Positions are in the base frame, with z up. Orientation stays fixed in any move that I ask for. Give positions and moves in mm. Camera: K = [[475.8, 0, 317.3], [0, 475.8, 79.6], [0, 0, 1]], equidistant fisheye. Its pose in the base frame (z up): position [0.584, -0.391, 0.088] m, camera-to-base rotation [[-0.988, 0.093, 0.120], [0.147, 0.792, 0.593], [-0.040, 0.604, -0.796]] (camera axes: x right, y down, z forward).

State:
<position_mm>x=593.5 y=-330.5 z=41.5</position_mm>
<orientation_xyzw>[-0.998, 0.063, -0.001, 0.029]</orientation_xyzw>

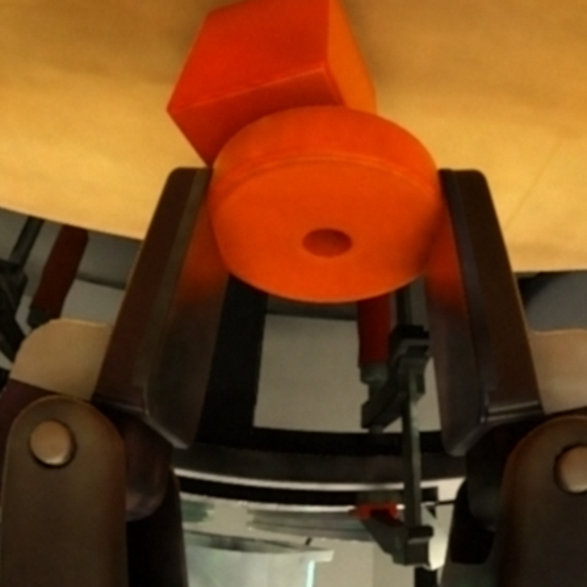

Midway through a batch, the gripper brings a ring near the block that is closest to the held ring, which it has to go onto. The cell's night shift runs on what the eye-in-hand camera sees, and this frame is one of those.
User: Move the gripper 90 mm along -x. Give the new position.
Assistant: x=503.5 y=-330.5 z=41.5
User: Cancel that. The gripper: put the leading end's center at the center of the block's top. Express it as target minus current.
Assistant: x=7.4 y=-2.9 z=-5.6
